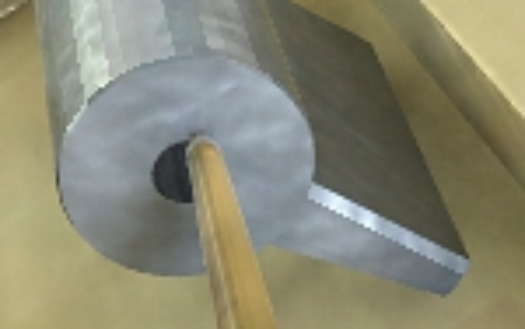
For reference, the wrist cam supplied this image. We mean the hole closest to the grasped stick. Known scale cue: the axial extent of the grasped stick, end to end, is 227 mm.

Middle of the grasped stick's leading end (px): (202, 150)
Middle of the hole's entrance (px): (187, 172)
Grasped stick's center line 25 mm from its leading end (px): (240, 304)
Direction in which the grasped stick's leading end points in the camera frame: [-0.09, -0.45, 0.89]
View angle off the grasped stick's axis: 32°
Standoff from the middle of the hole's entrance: 2.6 mm
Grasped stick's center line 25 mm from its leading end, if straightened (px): (244, 308)
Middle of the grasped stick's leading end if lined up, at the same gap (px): (190, 186)
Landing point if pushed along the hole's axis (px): (199, 136)
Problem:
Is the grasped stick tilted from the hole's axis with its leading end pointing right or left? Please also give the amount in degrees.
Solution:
0°
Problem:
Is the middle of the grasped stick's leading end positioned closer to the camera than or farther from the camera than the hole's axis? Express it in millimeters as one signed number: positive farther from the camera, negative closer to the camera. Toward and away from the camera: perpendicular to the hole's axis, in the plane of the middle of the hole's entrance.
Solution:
-3.8
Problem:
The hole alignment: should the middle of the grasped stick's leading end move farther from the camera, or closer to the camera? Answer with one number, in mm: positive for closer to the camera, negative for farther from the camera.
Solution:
-3.8
